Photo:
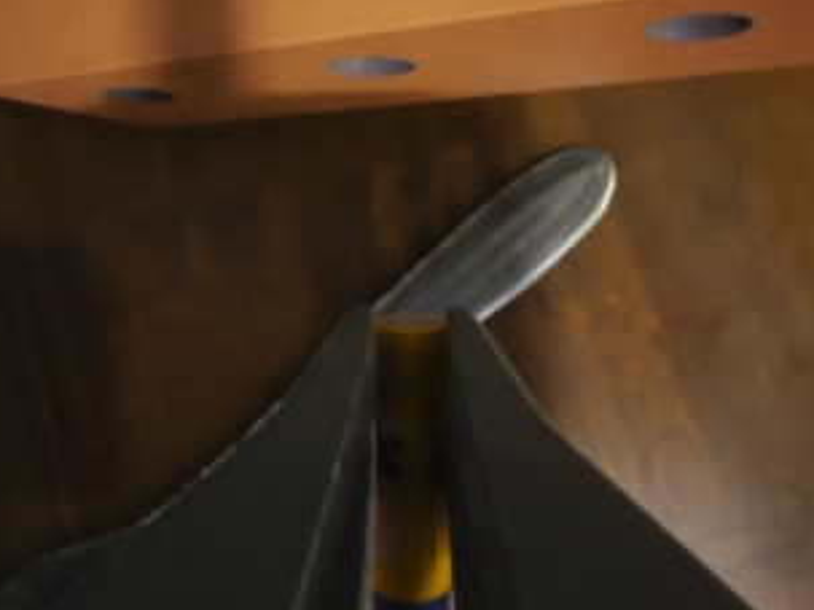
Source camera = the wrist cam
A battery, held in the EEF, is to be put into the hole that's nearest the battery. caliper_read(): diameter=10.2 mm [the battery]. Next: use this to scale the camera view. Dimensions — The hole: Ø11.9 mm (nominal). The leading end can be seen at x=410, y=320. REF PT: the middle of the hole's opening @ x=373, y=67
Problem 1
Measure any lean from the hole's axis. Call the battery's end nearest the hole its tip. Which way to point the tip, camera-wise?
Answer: Away from the camera.
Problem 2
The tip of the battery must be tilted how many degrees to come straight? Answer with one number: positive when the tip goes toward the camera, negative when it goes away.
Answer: -10°
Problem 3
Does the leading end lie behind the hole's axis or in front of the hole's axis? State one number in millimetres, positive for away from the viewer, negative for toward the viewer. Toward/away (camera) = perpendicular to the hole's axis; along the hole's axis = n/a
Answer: -6
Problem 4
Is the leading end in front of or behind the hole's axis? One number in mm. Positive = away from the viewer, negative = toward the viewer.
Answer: -6
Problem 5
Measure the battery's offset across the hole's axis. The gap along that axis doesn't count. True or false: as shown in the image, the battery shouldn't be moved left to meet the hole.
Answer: False
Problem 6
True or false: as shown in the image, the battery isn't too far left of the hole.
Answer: True
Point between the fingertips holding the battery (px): x=410, y=342
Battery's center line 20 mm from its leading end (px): x=410, y=476
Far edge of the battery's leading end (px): x=409, y=312
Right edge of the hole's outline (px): x=415, y=67
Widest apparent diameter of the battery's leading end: 78 px
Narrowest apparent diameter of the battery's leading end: 18 px
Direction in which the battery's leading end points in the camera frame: [0.00, -1.00, 0.02]
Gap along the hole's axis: 35 mm
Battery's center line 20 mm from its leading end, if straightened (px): x=410, y=485
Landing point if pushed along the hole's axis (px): x=409, y=58
